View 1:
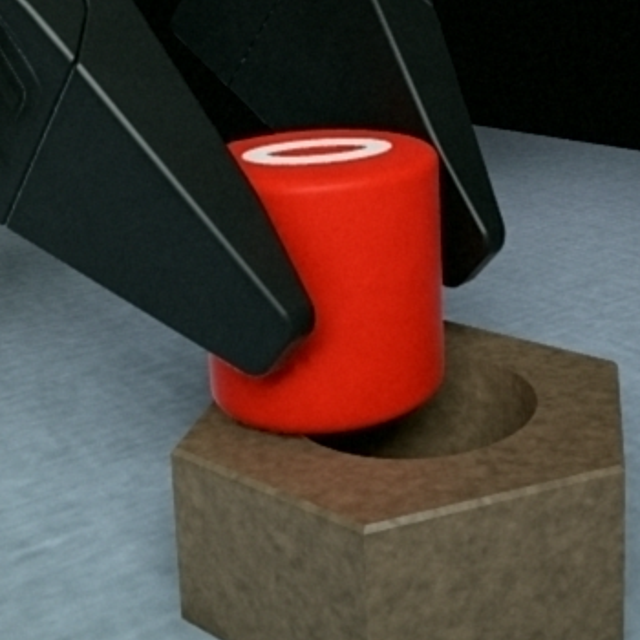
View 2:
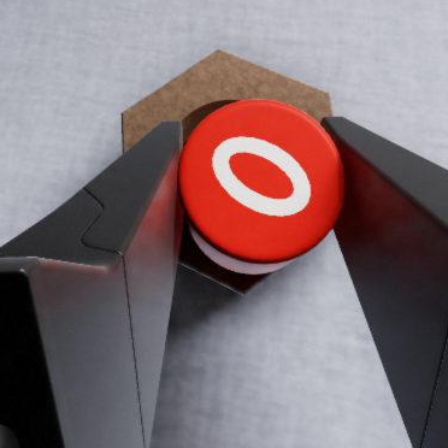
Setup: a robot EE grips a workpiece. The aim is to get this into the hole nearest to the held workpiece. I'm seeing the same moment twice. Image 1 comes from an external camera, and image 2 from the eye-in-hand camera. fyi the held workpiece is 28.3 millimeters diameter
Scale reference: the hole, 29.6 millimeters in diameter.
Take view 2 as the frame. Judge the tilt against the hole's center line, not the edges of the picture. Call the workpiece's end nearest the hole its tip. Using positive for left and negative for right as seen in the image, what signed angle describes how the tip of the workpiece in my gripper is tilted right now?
2°
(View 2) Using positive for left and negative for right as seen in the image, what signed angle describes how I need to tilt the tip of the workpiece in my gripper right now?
-2°
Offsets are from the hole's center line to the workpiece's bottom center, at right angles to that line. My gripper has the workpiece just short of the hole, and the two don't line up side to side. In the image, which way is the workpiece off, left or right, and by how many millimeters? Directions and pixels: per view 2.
Right, 4.1 mm
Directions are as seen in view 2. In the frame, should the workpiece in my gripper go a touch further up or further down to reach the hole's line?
up
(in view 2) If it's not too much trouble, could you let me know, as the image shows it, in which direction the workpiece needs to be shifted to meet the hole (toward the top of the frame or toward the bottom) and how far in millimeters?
Toward the top of the frame, 10.3 mm
